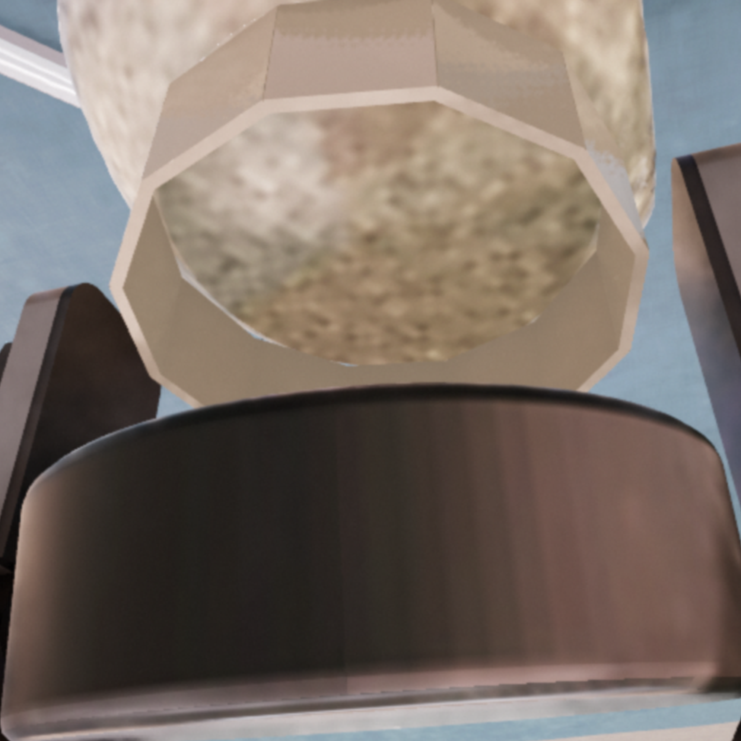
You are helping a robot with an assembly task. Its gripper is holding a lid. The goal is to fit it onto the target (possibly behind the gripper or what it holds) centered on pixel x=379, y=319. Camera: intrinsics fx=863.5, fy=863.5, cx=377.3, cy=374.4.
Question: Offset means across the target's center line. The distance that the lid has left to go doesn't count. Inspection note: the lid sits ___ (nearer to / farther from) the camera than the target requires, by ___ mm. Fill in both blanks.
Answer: Farther from, 5 mm

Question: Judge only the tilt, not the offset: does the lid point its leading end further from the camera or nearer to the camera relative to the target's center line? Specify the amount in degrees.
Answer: 16.6 degrees nearer

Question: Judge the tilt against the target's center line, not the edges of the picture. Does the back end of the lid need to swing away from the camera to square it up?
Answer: No

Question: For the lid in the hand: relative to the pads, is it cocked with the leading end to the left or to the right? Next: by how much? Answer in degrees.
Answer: 0.1 degrees left

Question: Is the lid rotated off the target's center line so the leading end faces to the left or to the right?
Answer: Left

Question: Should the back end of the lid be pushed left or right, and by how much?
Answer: Left, 3.9°

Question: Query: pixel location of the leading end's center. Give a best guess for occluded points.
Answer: x=375, y=504

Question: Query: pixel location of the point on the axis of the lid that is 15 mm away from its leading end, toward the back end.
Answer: x=385, y=661

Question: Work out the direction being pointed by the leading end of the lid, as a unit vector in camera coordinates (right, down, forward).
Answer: [-0.06, -0.92, 0.39]

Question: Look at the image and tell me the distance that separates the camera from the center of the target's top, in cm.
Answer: 9.7 cm

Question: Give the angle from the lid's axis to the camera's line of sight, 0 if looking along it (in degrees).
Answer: 75.2

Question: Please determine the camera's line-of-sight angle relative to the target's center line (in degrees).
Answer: 46.4

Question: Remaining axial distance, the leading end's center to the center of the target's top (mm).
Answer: 21 mm

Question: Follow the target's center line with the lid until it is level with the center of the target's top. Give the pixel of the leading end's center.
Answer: x=376, y=347

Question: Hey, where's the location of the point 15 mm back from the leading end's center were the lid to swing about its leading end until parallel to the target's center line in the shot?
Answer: x=374, y=650
